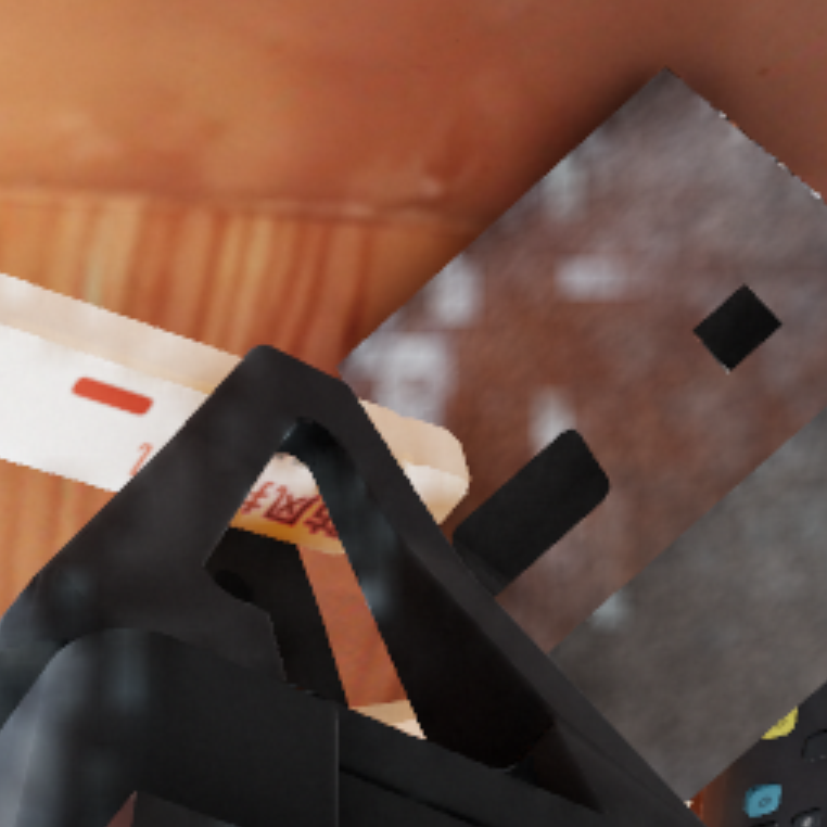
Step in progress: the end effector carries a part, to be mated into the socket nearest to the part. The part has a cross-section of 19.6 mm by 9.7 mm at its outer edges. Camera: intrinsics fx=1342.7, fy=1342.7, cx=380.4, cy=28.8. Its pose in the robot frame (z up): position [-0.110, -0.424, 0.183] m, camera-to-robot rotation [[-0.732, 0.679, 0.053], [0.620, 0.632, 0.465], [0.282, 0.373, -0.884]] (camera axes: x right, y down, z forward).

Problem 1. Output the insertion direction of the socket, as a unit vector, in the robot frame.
[0.00, 1.00, 0.00]
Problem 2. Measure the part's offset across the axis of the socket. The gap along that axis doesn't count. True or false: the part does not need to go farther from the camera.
True
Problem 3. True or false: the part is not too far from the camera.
False
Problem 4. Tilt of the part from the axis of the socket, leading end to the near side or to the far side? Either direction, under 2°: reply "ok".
Near side
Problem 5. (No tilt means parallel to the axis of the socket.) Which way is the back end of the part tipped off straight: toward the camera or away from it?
The back end is tipped away from the camera.
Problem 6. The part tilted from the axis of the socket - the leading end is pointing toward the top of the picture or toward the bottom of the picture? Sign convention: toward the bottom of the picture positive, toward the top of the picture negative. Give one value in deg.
-17
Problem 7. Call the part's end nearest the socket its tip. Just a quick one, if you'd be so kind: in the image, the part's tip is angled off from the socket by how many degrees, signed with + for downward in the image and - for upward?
-17°
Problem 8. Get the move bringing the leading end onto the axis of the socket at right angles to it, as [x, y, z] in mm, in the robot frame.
[-9.8, 0.0, 7.3]
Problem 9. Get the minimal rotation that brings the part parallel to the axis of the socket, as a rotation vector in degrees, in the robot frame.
[-2, 0, -18]
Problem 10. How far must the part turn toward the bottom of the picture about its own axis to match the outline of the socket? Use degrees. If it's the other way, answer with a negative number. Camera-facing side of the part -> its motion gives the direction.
-9
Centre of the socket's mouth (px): (528, 513)
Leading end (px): (432, 504)
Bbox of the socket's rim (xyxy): [446, 422, 615, 609]
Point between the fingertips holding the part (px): (265, 433)
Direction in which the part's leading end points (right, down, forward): [0.83, 0.40, 0.39]
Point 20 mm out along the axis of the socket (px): (439, 440)
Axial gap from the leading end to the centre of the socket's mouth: 5.6 mm
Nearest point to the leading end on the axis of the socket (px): (504, 493)
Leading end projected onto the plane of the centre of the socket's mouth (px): (456, 523)
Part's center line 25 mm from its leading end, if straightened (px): (315, 414)
